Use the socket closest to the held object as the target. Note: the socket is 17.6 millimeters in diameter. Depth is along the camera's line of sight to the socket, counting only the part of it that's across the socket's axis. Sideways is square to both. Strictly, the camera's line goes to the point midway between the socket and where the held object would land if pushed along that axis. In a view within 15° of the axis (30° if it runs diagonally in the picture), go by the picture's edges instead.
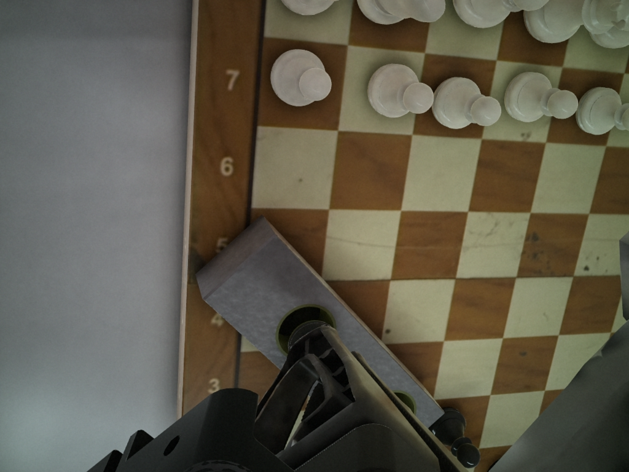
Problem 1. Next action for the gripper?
Swing the held object's back end 10° away from the viewer, pivoting on its leading end. Move the held object 3 mm toward the viewer. Then push it straight in.
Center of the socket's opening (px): x=306, y=332
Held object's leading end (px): x=313, y=344
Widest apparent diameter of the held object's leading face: 52 px
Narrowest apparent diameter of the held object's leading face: 48 px
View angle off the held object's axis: 23°
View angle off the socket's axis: 32°
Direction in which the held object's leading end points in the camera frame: [-0.20, -0.18, 0.96]
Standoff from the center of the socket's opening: 3 mm
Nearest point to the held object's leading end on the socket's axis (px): x=309, y=337
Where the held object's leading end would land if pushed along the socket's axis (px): x=310, y=339
